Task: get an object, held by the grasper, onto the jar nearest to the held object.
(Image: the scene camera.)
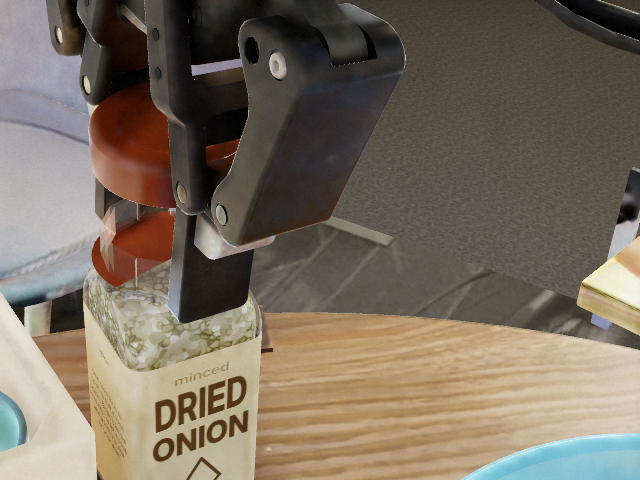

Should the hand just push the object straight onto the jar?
No. Swing the object's top 4 deg further from the camera, pivoting on its bottom. Move the object 1 mm to the left and 2 mm nearer to the camera. Then guide it straight on.

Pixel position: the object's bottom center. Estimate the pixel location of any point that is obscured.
[175, 159]

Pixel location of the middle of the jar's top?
[170, 224]

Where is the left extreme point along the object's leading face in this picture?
[90, 159]

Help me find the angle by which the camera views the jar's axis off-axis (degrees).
56 deg

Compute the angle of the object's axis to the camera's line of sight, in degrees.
56 deg

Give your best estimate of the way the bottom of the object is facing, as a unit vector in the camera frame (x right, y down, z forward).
[-0.07, 0.78, 0.62]

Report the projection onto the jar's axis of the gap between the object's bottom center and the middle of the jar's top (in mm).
20 mm

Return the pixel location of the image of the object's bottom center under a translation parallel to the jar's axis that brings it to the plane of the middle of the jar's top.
[175, 221]

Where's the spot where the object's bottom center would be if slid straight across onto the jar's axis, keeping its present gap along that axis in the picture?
[170, 162]
